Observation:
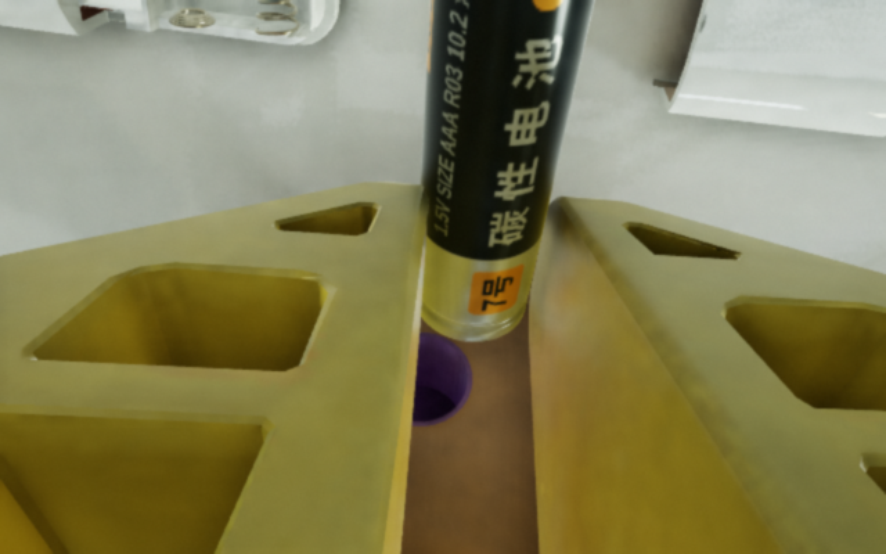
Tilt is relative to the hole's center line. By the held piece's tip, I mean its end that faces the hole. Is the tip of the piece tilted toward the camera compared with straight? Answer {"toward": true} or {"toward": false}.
{"toward": true}

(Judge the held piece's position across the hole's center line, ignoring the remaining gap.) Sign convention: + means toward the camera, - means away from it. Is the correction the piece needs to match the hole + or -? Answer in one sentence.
The correction is -.

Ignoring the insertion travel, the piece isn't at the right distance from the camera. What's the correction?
Move it farther from the camera.

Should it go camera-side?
No.

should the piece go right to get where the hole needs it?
no

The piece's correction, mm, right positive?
-4.7 mm
